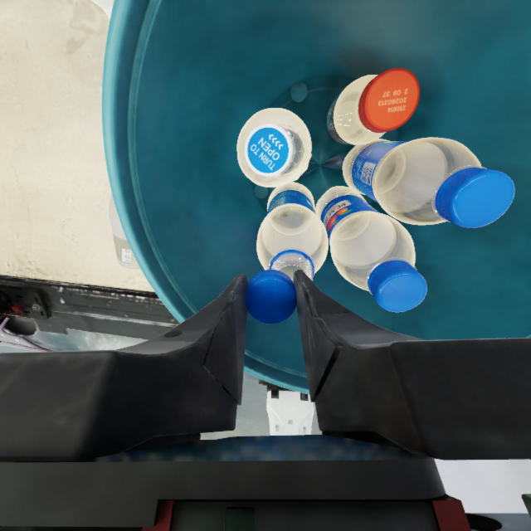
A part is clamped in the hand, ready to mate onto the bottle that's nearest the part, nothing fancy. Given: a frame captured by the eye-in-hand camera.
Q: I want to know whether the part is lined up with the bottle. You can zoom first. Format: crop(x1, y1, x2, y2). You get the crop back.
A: crop(190, 210, 330, 350)
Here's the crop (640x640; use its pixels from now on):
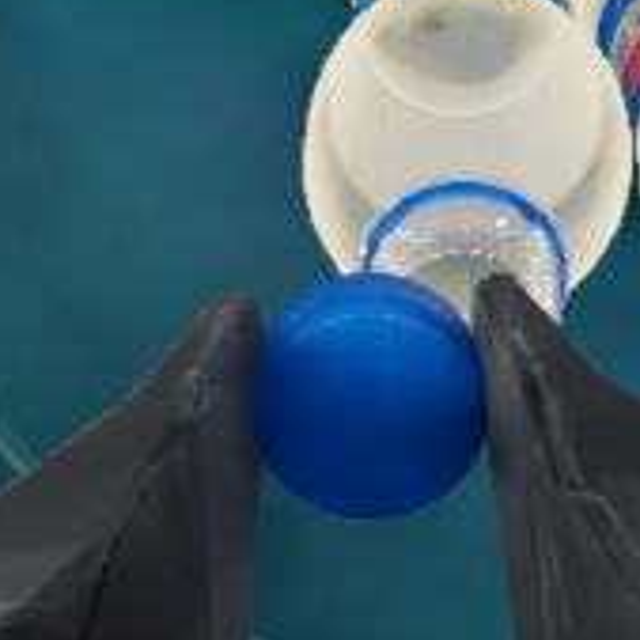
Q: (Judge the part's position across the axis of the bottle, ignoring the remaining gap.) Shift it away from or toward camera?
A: Toward
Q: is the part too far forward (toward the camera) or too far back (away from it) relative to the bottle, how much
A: too far back, 4.2 mm
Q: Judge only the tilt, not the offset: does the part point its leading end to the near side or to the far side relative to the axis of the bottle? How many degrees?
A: Far side, 14.1 degrees
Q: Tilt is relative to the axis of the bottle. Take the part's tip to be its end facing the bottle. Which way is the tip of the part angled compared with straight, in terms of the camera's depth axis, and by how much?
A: Away from the camera, 14.1°
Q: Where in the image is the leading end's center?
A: [369, 381]
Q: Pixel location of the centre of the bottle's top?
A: [464, 324]
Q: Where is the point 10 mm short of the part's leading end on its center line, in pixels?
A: [370, 408]
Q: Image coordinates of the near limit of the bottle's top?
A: [470, 244]
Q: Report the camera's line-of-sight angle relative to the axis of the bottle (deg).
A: 30.3 degrees
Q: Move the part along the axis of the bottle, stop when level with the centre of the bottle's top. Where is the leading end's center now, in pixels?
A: [374, 344]
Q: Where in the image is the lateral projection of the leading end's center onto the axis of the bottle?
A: [464, 361]
